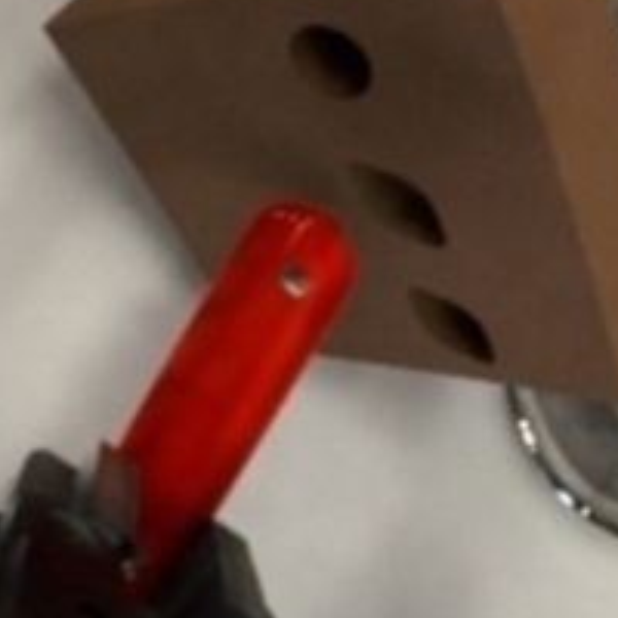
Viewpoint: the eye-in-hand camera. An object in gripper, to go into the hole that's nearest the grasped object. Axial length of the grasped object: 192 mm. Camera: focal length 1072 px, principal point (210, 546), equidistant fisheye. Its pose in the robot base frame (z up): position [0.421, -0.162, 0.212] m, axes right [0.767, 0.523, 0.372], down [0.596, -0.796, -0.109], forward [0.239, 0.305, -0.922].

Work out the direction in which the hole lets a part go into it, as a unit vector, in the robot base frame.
[0.00, 1.00, 0.00]
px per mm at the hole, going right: 6.0
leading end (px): (324, 218)
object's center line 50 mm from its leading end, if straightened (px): (157, 451)
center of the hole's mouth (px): (397, 205)
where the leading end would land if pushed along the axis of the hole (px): (351, 181)
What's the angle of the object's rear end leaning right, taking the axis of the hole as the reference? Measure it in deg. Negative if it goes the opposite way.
+4
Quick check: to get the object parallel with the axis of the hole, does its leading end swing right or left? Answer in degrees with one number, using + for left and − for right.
-4
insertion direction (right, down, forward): [0.52, -0.80, 0.30]
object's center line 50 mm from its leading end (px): (174, 465)
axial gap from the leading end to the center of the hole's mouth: 10 mm
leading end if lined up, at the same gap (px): (371, 243)
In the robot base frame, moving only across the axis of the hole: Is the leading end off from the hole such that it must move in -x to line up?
no
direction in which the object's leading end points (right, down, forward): [0.47, -0.83, 0.28]
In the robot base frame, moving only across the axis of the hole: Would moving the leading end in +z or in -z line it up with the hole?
+z
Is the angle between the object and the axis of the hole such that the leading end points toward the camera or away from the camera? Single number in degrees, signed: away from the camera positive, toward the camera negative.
-1
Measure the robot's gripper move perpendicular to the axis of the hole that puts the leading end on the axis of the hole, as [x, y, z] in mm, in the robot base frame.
[8.1, 0.0, 3.4]
